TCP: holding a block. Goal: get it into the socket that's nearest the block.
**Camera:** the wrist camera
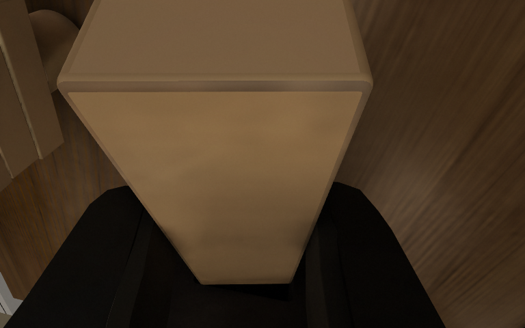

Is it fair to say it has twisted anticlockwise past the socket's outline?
Yes
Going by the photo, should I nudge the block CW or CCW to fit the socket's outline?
Nudge it 11.2° CW.
